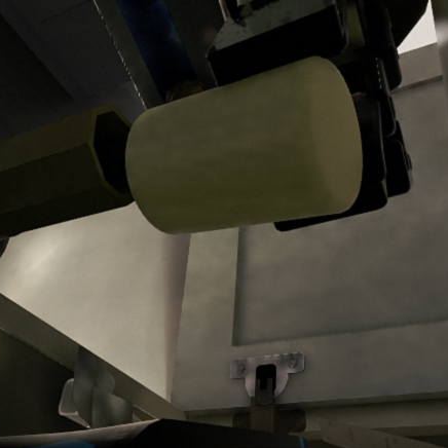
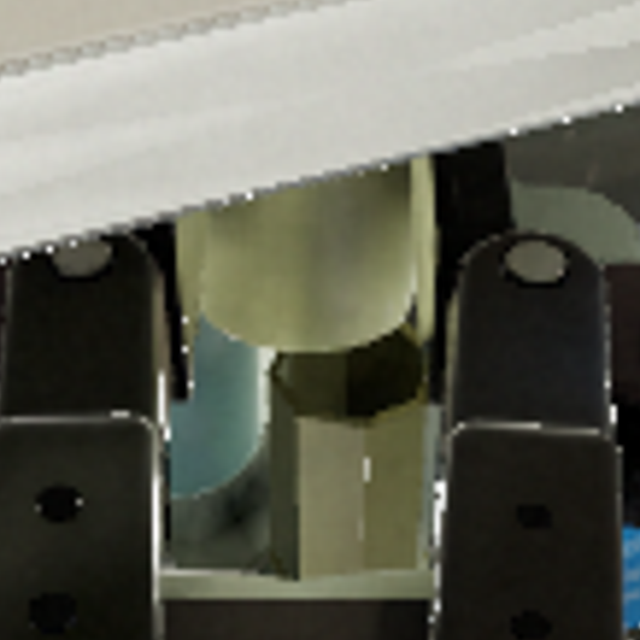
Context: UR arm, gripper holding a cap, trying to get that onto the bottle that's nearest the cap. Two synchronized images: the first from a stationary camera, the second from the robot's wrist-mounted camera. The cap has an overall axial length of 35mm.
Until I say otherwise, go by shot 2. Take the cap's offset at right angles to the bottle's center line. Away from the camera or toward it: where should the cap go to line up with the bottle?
Toward it
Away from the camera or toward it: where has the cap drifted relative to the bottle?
Away from it
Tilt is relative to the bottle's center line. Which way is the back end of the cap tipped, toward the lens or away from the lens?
Away from the lens
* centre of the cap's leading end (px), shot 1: (165, 172)
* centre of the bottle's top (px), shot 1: (119, 153)
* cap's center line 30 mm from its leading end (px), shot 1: (312, 142)
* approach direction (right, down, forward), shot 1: [-0.89, 0.19, 0.42]
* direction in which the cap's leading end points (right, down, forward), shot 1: [-0.81, 0.09, 0.58]
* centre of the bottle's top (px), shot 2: (354, 367)
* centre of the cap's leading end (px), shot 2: (305, 303)
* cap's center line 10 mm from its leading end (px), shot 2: (306, 224)
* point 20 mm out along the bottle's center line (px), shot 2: (355, 231)
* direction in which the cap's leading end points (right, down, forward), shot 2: [0.01, 0.90, 0.43]
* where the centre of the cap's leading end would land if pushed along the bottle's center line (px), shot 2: (306, 356)
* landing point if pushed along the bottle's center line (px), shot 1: (129, 182)
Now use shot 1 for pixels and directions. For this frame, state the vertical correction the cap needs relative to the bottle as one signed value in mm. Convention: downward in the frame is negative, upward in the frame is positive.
+5.9 mm
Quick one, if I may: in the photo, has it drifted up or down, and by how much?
Down, 5.9 mm
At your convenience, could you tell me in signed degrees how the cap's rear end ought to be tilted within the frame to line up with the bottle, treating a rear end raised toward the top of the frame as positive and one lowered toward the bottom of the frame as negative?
+3°
